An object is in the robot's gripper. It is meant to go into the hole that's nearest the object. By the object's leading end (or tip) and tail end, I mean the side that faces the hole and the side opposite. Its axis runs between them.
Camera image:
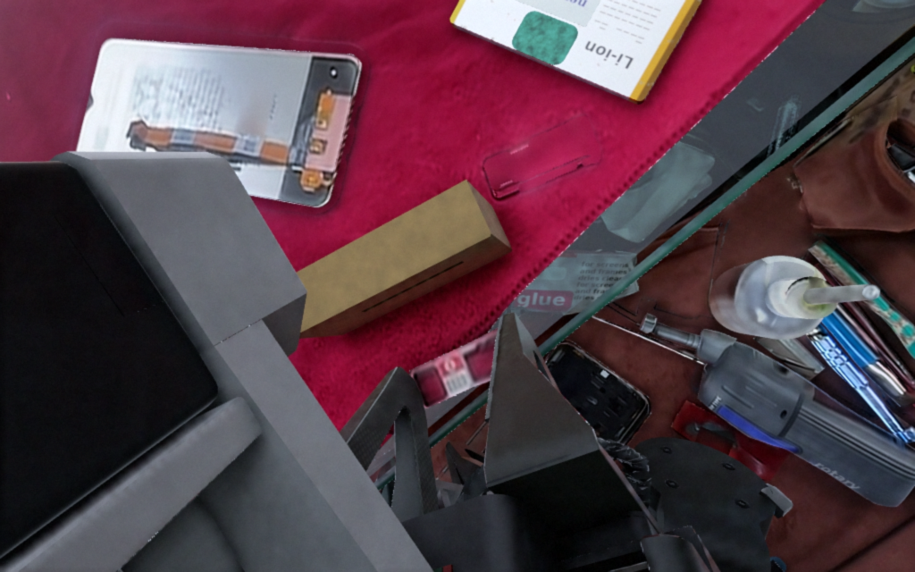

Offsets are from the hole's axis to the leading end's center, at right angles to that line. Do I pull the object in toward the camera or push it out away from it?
Push it out away from the camera, 6.3 mm.
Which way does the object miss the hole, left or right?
right
